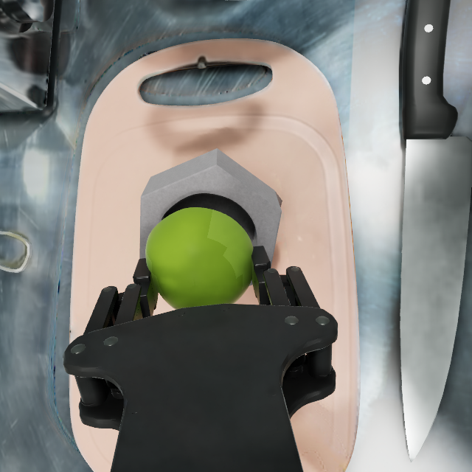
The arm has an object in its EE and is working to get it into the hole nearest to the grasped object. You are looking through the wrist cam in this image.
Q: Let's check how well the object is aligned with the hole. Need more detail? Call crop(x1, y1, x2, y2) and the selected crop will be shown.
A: crop(80, 140, 290, 350)
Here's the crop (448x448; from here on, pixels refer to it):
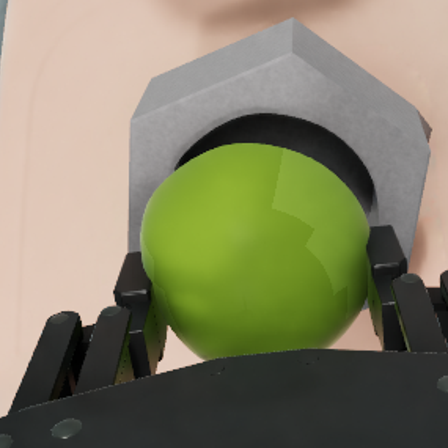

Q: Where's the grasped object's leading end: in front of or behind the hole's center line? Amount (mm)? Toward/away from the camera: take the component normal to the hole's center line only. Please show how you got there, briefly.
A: Leading end at (258, 252), hole at (274, 214)
Gap along the axis ≈ 24.3 mm
Pushed straight in, it lands at (262, 205)
Its miss has a component of 7.7 px toward the viewer
Scale that way ≈ 3.39 px/mm
Offset = 7.7 / 3.39 = 2.3 mm
Final answer: In front, 2.3 mm
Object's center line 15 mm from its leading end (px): (254, 285)
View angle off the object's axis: 29°
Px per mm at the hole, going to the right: 3.8
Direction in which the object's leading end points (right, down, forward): [-0.03, -0.43, 0.90]
